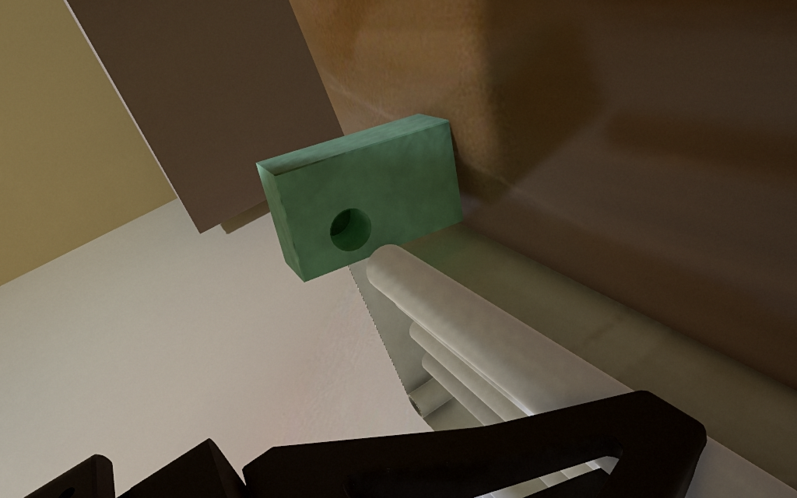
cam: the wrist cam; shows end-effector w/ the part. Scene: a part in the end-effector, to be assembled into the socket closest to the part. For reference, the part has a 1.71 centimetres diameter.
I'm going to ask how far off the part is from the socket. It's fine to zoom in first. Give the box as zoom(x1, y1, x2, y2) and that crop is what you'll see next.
zoom(290, 190, 470, 370)
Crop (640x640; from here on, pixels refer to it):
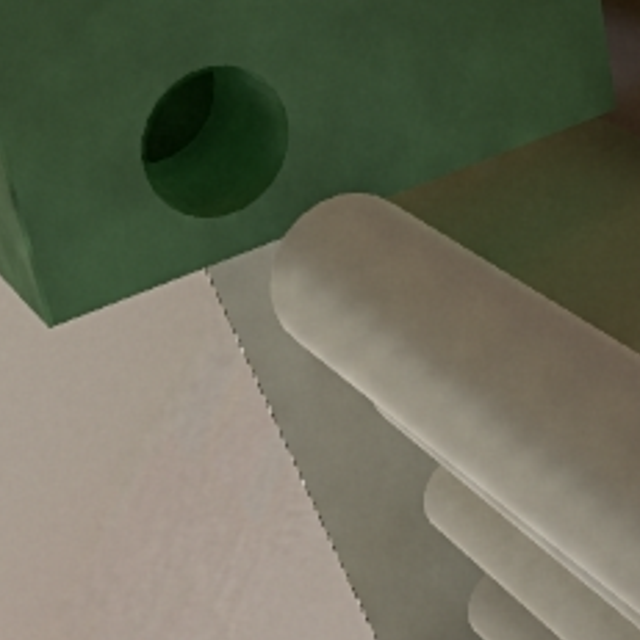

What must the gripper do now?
Shift the part 1.0 mm to the left and 5.3 mm toward the top of the picture. Then guide it straight in.

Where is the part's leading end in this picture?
[346, 272]

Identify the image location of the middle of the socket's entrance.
[216, 142]

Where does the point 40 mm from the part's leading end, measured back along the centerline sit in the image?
[553, 417]

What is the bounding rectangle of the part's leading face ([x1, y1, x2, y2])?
[270, 192, 419, 351]

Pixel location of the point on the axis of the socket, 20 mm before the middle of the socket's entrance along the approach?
[289, 193]

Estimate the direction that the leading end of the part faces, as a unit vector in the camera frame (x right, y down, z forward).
[-0.46, -0.29, 0.84]

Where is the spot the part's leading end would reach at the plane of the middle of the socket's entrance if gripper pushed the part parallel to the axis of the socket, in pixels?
[225, 184]
